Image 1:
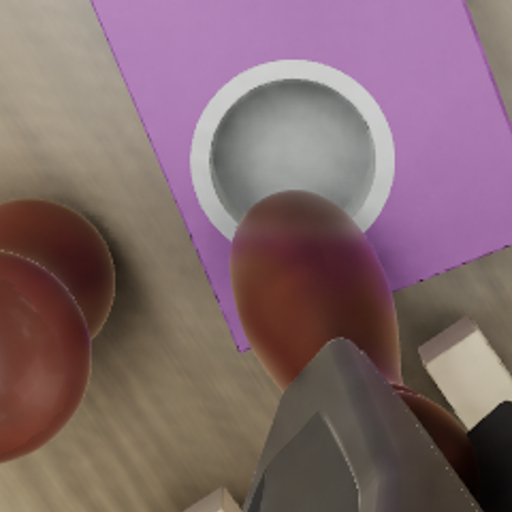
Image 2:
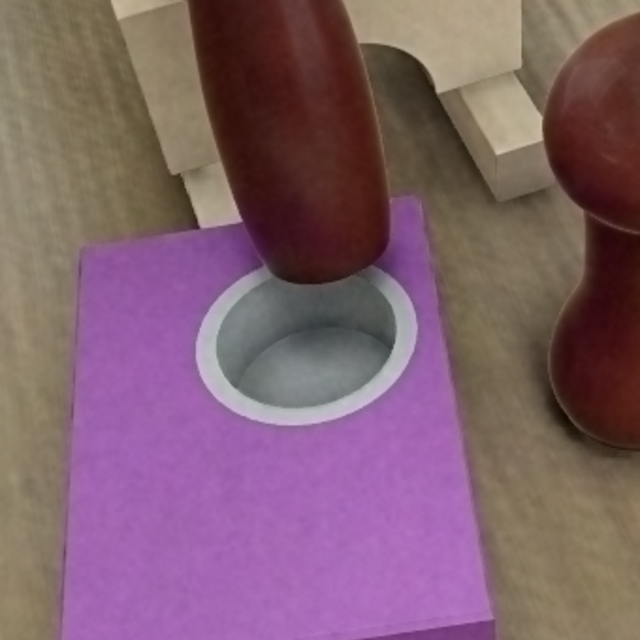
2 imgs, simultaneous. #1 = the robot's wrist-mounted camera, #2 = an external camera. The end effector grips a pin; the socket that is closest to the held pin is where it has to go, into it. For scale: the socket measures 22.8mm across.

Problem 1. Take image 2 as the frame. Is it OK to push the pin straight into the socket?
No. Tilt the pin's tail end 11 deg nearer to the camera, pivoting on its leading end. Shift the pin 5.1 mm to the left and 9.5 mm nearer to the camera. Then guide it straight in.
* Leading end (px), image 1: (292, 245)
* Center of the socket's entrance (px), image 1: (293, 161)
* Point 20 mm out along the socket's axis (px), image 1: (296, 186)
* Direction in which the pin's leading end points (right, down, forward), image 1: [-0.19, -0.33, 0.92]
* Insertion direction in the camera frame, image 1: [-0.07, -0.18, 0.98]
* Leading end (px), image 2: (327, 248)
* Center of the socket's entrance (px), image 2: (305, 335)
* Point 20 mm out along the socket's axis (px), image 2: (274, 213)
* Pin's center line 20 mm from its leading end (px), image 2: (288, 99)
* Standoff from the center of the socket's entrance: 4.4 mm
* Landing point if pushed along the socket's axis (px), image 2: (332, 273)
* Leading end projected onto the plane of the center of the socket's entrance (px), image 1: (291, 239)
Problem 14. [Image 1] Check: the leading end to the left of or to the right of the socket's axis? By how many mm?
0.3 mm left
